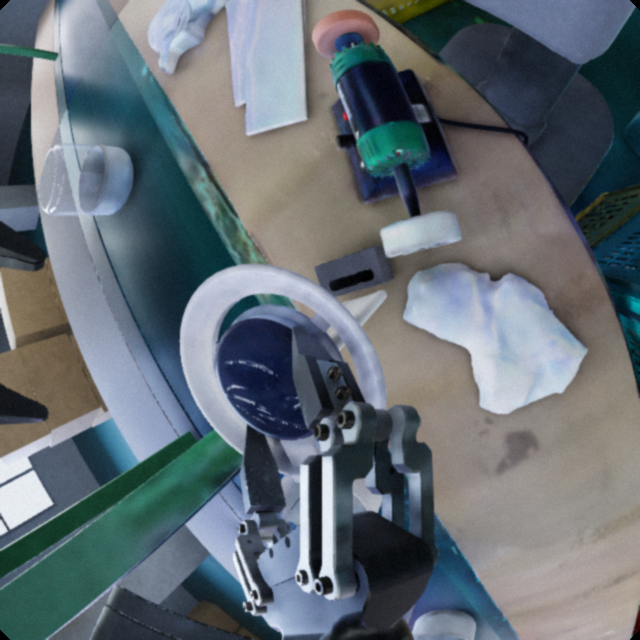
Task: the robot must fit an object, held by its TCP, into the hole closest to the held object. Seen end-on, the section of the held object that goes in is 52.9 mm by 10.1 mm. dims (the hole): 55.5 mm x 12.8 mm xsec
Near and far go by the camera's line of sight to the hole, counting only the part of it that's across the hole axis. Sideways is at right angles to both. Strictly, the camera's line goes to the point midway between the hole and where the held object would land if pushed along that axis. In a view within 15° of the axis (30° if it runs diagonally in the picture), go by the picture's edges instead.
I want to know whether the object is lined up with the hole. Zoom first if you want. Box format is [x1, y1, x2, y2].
[260, 240, 400, 380]
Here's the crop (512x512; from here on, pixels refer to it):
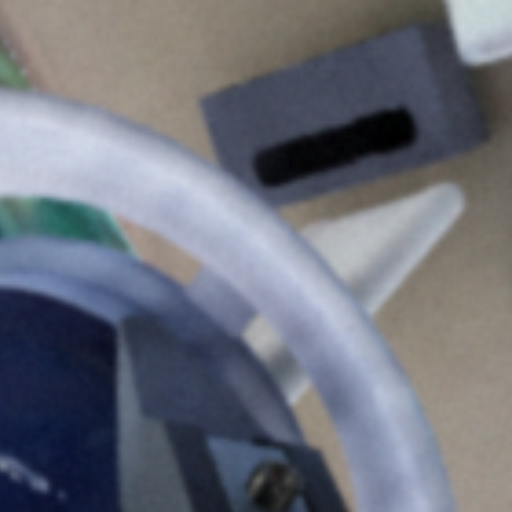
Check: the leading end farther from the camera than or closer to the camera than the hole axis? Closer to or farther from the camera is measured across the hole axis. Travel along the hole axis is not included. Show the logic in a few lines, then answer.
Leading end at [382, 219], hole at [332, 147]
Gap along the axis ≈ 8.6 mm
Pushed straight in, it lands at [389, 215]
Its miss has a component of 25.2 px closer to the camera
Scale that way ≈ 3.04 px/mm
Offset = 25.2 / 3.04 = 8.3 mm
Final answer: Closer
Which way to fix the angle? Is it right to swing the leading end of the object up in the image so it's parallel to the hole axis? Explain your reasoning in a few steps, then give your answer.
Leading end at [382, 219]
50 mm back along its center line: [331, 264]
If it were straight, that would be at [328, 250]
The difference has a component of 14.1 px down in the image
At about 3.83 px/mm, that's 14.1 / 3.83 = 3.7 mm
Its back end leans asin(3.7 / 50) = 4° that way, so its leading end points up in the image
Final answer: No
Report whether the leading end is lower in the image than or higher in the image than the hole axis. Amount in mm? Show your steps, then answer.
Leading end at [382, 219], hole at [332, 147]
Gap along the axis ≈ 8.6 mm
Pushed straight in, it lands at [389, 215]
Its miss has a component of 84.6 px down in the image
Scale that way ≈ 3.23 px/mm
Offset = 84.6 / 3.23 = 26.2 mm
Final answer: Lower, 26.2 mm
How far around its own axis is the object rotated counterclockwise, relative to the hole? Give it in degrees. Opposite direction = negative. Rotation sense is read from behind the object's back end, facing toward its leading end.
2
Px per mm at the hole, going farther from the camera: 3.0
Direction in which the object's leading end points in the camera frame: [0.39, -0.29, 0.87]
